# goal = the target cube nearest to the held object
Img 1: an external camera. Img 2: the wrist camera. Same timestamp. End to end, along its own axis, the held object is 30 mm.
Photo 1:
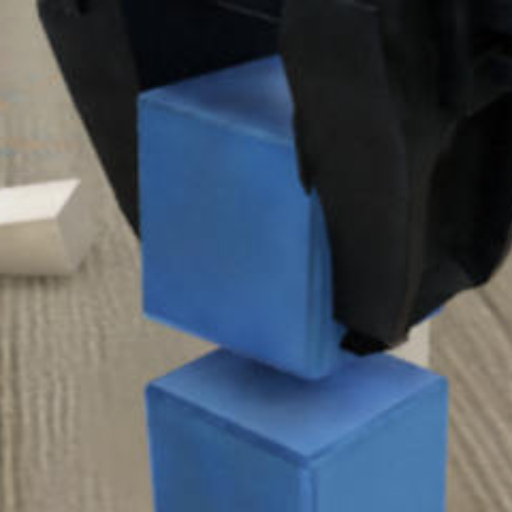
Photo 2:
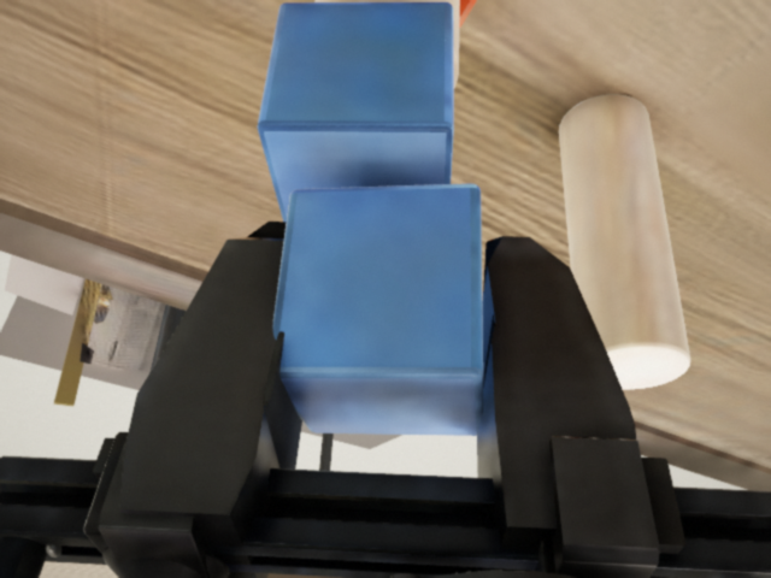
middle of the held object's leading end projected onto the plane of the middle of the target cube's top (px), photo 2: [394, 208]
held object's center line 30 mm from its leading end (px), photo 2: [384, 407]
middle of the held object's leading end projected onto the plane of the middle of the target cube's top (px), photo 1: [296, 351]
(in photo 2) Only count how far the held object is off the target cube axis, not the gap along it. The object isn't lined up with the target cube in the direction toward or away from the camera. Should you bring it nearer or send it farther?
Nearer
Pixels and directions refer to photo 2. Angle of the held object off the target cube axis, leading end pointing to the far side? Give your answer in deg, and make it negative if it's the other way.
-3.8
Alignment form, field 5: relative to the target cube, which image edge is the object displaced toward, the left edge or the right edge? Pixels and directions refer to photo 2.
Right edge
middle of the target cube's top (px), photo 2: [360, 186]
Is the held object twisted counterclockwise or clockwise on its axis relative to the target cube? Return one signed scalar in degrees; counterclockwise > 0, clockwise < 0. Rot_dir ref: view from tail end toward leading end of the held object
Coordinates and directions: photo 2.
+4.6
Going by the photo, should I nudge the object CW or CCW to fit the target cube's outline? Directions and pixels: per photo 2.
Nudge it 4.6° CW.
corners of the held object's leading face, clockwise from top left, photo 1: [137, 318], [280, 256], [447, 312], [314, 385]
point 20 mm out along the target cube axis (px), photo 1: [293, 239]
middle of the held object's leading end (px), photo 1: [295, 315]
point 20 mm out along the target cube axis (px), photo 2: [351, 291]
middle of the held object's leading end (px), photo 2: [393, 234]
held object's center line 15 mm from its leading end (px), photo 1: [298, 209]
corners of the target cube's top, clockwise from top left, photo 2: [253, 125], [455, 126], [448, 237], [284, 234]
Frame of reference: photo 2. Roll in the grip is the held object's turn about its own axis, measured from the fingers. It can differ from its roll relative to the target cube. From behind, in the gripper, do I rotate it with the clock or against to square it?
with
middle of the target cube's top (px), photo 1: [297, 380]
